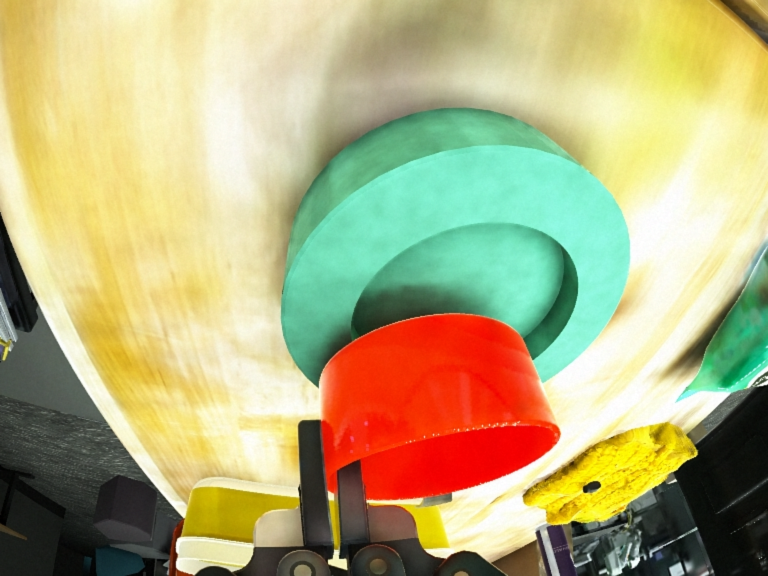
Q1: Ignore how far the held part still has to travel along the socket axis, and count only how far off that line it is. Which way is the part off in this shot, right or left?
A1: It's off to the left.

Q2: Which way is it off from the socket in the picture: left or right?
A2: Left

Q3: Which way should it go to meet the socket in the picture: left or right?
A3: Right

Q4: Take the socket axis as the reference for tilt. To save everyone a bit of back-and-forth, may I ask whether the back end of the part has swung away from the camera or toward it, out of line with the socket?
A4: Away

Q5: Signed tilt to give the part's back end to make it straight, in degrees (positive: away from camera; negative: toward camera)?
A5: -7°

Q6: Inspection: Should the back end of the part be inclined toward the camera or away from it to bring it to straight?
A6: The back end should be inclined 7° toward the camera.

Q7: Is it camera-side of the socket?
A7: No.

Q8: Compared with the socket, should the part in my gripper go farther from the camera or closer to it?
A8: It should go closer to the camera.
